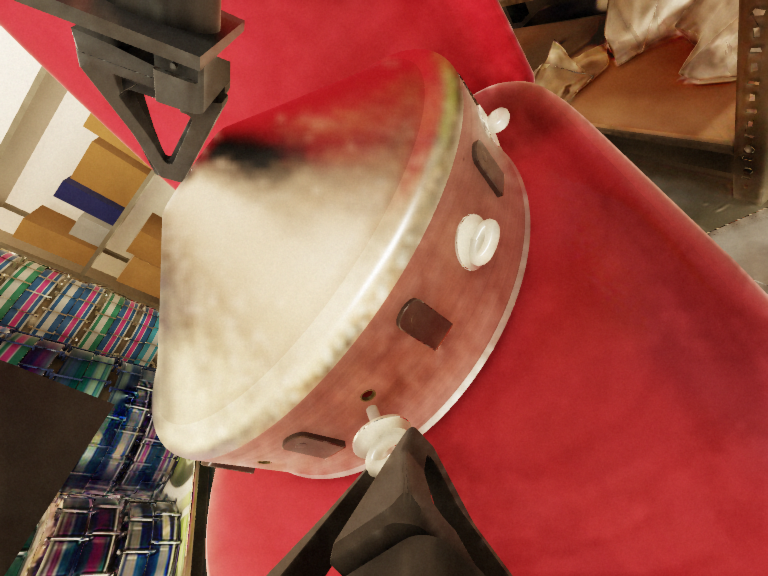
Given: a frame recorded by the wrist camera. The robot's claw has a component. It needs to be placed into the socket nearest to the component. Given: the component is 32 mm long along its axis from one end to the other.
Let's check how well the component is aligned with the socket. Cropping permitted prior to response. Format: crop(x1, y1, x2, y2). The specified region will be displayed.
crop(340, 380, 440, 480)
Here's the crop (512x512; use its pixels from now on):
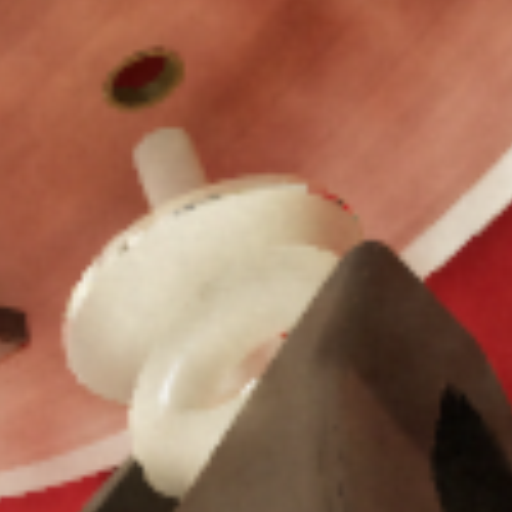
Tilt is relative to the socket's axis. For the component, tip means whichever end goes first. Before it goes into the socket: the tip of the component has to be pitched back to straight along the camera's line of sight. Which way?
Toward the lens
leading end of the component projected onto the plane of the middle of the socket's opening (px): (152, 125)
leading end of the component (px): (162, 149)
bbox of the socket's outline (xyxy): [112, 57, 176, 106]
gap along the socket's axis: 2.8 mm
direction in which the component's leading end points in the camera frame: [-0.33, -0.47, 0.82]
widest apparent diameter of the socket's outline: 69 px
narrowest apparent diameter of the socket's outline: 41 px
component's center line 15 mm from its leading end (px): (214, 284)
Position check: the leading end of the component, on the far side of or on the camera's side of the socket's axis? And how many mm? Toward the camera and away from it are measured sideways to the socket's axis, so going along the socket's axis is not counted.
far side, 6.7 mm
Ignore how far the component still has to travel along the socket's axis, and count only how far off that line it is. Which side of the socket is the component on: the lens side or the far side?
the far side
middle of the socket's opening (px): (144, 82)
